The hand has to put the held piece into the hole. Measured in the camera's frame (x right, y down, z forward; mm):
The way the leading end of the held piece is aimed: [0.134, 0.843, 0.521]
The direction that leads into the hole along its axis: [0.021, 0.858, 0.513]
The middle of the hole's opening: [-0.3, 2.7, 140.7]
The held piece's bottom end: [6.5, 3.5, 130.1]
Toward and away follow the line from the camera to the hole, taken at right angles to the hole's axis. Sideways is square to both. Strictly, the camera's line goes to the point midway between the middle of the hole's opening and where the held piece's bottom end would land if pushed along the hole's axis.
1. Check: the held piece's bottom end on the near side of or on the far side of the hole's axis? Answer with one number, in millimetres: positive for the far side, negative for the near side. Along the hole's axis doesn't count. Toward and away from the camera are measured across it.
-9.4
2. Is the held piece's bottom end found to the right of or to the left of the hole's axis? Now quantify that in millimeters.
Right, 7.0 mm
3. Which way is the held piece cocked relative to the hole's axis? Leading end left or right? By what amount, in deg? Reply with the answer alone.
Right, 6°
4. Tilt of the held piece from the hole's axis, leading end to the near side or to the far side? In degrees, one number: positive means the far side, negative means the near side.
+1
